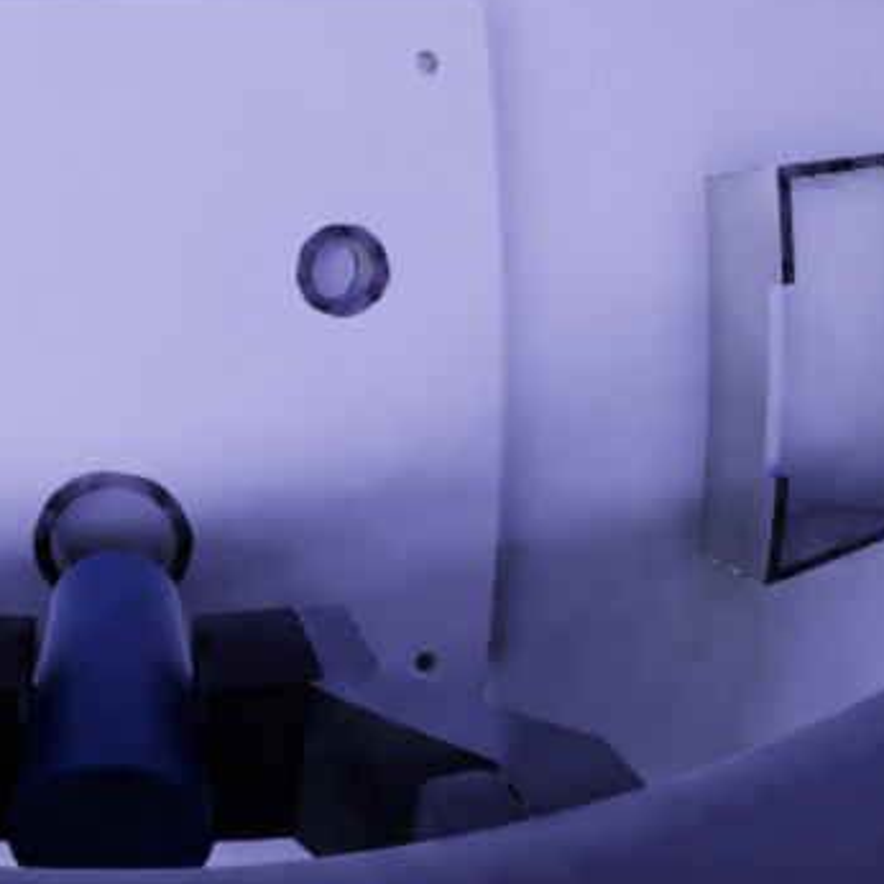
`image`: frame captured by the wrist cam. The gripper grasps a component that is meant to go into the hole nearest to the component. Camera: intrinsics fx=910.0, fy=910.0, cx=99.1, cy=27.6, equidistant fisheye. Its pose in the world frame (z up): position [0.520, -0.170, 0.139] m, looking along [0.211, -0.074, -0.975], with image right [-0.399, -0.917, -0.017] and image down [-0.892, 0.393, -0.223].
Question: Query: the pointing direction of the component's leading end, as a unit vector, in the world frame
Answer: [0.01, -0.01, -1.00]

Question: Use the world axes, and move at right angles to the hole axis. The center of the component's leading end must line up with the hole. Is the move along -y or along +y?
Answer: -y

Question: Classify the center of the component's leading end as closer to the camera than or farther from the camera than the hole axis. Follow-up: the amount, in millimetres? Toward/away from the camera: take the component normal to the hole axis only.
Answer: Farther, 3.5 mm

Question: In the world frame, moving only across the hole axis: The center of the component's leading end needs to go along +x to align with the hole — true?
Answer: Yes

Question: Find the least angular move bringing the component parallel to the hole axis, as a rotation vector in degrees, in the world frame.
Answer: [1, 1, 0]
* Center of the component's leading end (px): [115, 604]
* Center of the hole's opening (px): [113, 545]
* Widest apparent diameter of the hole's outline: 126 px
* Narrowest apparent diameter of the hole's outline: 111 px
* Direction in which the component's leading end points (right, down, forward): [0.02, 0.21, 0.98]
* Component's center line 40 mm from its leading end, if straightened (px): [115, 777]
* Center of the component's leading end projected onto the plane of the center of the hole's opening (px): [115, 568]
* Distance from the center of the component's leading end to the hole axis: 3.5 mm
